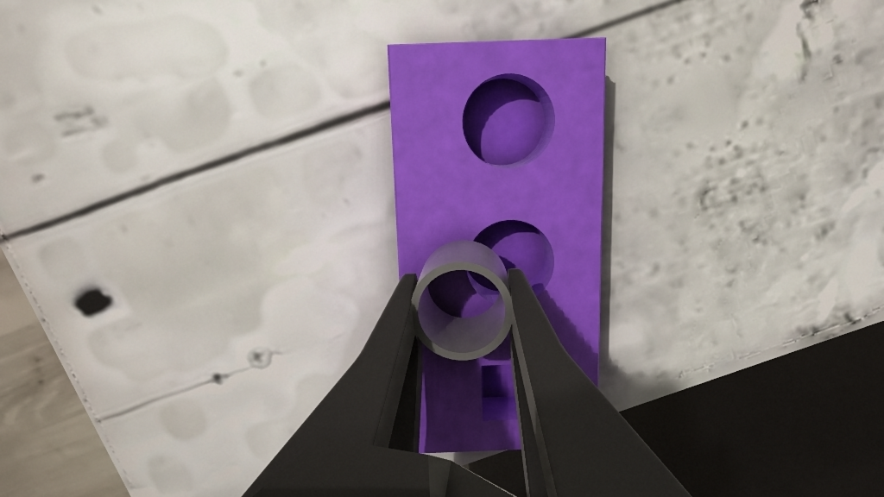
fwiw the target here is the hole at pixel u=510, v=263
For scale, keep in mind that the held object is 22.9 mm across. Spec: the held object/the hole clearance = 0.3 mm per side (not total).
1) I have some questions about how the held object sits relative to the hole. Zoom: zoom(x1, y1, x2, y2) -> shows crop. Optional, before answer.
zoom(350, 130, 620, 400)
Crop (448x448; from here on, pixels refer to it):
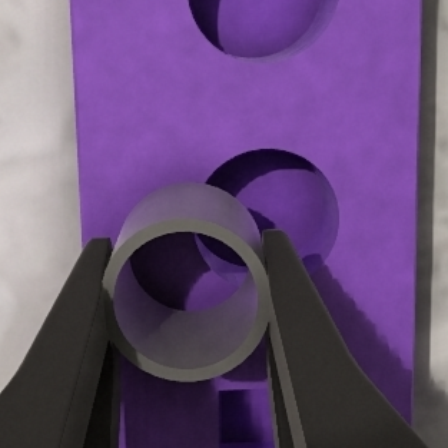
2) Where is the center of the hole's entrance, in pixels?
(266, 221)
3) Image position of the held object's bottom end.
(189, 253)
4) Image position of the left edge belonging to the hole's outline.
(192, 221)
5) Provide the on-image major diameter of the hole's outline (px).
147
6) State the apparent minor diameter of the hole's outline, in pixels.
141
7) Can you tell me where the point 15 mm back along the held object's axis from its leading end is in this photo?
(187, 281)
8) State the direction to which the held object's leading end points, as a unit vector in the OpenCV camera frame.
[0.06, -0.21, 0.98]
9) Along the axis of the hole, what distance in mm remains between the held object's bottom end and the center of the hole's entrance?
3.2 mm
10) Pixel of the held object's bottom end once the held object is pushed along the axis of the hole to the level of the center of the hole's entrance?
(188, 248)
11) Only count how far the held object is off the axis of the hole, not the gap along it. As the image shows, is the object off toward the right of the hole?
No
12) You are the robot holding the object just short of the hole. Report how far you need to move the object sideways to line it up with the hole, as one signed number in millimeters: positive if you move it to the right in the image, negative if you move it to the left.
+12.5 mm
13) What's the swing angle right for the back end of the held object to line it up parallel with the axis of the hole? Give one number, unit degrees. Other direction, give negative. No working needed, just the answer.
5
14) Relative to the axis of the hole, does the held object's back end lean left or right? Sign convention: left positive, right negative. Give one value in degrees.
5
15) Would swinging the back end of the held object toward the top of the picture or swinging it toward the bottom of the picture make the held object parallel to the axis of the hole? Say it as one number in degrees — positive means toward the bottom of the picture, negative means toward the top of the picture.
-1
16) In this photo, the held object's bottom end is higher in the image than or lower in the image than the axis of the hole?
Lower
